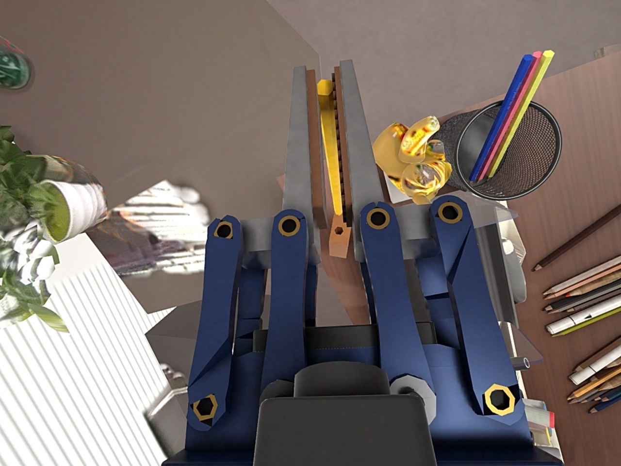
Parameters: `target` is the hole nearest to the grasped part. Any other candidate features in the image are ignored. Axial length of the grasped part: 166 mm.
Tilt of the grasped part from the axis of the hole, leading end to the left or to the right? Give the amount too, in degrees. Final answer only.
Right, 3 degrees
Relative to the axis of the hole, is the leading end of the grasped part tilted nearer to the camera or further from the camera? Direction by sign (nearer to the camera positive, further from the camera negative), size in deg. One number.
-6
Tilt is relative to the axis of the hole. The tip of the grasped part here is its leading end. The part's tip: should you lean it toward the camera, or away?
toward
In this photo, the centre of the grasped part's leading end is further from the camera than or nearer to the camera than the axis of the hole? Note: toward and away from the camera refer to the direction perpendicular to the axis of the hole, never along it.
Nearer
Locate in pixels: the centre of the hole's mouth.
[338, 230]
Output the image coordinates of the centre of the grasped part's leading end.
[339, 215]
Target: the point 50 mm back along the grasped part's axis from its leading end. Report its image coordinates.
[337, 195]
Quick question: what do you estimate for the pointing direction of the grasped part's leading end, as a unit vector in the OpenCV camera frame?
[0.12, 0.23, 0.97]
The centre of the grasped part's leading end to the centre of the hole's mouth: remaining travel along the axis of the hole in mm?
Unclear at this size: roughly 32 to 66 mm. A closer look would settle it.
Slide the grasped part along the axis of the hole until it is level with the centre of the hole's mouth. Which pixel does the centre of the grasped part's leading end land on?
[338, 233]
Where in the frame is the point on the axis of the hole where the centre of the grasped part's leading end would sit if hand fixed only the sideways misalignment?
[339, 211]
